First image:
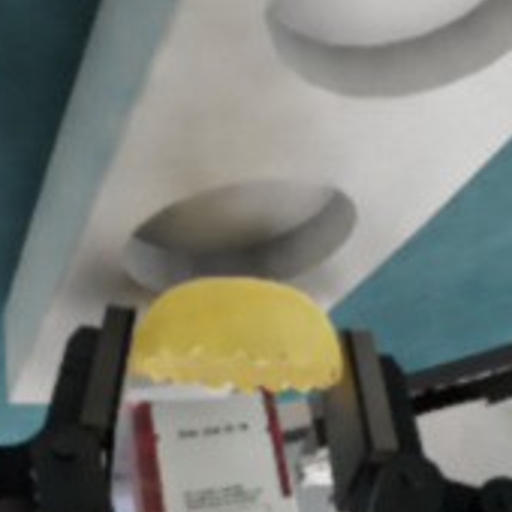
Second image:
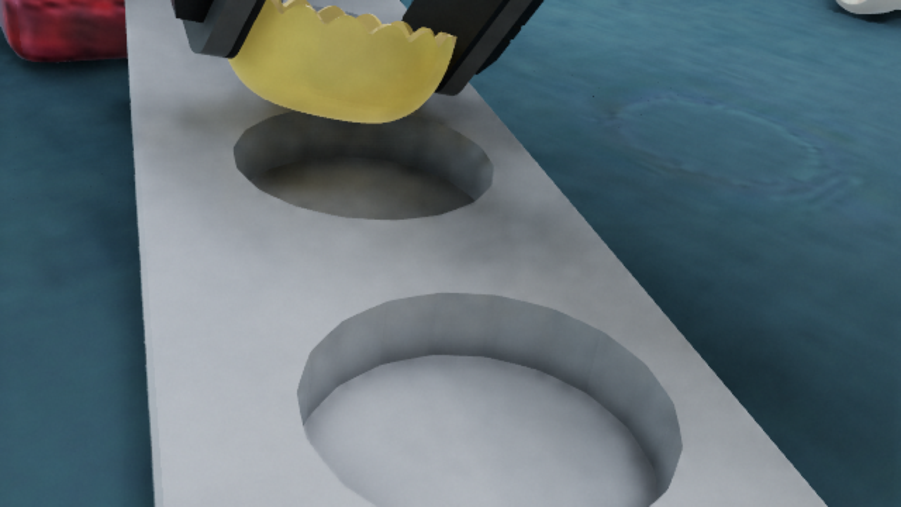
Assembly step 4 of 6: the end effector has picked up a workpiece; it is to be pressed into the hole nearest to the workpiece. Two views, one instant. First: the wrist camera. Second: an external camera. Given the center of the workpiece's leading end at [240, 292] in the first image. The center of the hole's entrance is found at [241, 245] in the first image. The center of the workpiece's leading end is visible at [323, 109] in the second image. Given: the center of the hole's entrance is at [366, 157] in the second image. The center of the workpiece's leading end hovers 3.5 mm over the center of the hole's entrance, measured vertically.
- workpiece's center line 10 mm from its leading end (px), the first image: [237, 334]
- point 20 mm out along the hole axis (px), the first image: [260, 333]
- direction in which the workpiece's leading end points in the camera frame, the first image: [0.11, -0.87, 0.47]
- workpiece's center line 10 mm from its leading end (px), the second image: [332, 60]
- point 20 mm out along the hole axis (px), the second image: [374, 58]
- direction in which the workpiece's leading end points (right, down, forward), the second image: [-0.22, 0.94, 0.25]
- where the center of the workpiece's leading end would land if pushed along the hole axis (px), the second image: [322, 125]
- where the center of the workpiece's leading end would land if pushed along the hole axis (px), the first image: [237, 278]
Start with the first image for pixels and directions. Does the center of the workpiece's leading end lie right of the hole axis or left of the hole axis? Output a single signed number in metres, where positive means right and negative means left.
-0.0023
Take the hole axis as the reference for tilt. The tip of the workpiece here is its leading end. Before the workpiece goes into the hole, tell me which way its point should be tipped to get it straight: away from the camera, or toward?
Away
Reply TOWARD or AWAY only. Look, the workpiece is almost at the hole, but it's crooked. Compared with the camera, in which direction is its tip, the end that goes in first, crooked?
TOWARD
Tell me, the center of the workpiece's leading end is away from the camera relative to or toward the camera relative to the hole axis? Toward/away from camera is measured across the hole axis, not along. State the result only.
away
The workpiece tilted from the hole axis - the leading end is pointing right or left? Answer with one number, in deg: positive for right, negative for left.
+15
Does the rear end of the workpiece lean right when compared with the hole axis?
no
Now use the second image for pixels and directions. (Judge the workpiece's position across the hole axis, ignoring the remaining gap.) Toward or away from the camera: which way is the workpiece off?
Away from the camera
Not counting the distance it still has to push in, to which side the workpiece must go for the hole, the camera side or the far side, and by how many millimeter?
To the camera side, 13.8 mm.
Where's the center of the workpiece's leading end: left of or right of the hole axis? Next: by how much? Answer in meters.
0.0091 m left
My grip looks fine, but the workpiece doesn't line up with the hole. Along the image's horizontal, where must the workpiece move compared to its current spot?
To the right of it.
